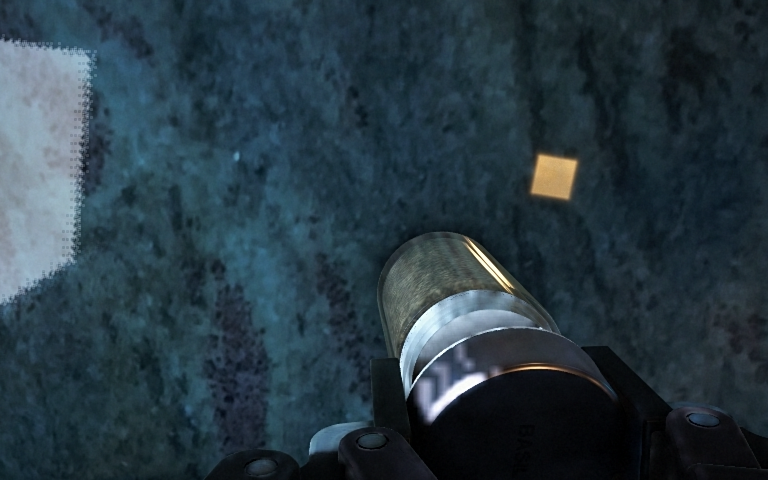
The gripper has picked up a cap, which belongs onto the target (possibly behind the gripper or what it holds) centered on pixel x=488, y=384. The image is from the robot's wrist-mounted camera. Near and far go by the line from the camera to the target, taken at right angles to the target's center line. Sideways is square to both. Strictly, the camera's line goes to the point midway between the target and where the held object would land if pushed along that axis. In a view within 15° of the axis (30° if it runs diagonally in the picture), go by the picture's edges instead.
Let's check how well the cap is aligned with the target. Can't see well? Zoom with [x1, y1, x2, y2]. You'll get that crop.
[310, 130, 660, 480]
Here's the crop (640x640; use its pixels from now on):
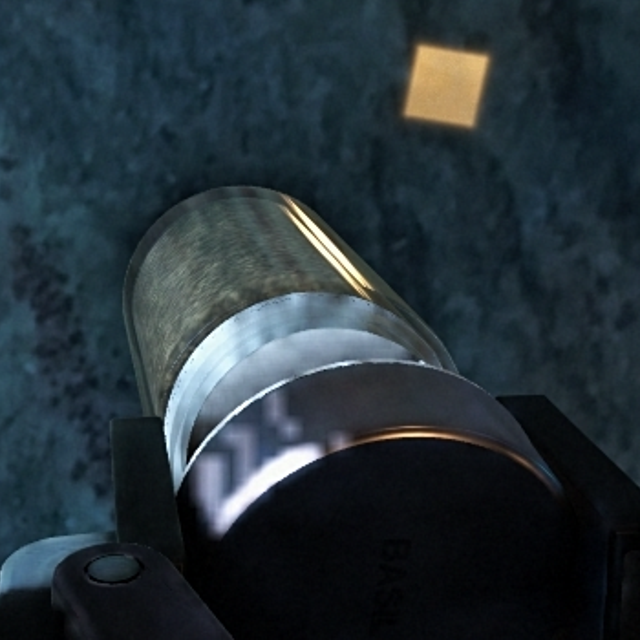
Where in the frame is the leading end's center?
(352, 518)
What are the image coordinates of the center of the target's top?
(327, 465)
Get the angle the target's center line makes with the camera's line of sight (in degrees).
26°
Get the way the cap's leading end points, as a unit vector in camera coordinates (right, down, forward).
[-0.10, -0.41, 0.90]
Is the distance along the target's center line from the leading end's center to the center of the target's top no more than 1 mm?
No
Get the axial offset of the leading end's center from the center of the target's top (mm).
14.3 mm
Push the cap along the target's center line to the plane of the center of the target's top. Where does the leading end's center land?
(328, 469)
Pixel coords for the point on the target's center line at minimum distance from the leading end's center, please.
(351, 514)
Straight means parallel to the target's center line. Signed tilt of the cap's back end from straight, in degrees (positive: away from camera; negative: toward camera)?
+13°
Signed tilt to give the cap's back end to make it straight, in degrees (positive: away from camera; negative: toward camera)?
-13°
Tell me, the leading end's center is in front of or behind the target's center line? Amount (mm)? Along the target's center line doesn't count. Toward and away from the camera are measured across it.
Behind, 0.5 mm
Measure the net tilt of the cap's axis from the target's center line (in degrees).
13°
